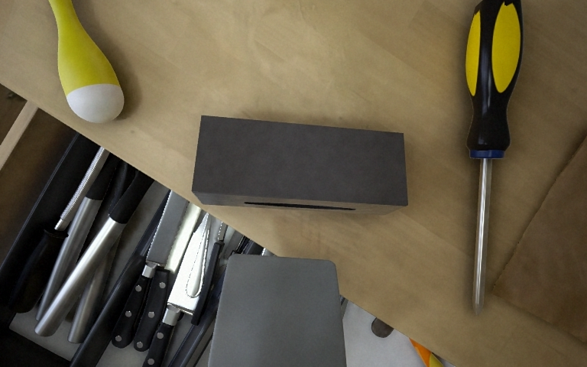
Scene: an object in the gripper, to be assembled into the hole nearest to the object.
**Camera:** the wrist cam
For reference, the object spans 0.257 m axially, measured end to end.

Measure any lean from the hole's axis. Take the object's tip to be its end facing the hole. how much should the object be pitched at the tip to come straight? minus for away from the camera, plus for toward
+23°

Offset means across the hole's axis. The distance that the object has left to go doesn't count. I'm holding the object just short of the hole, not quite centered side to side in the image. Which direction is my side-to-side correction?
Rightward.

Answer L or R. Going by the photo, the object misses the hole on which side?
L

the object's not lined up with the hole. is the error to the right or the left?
to the left
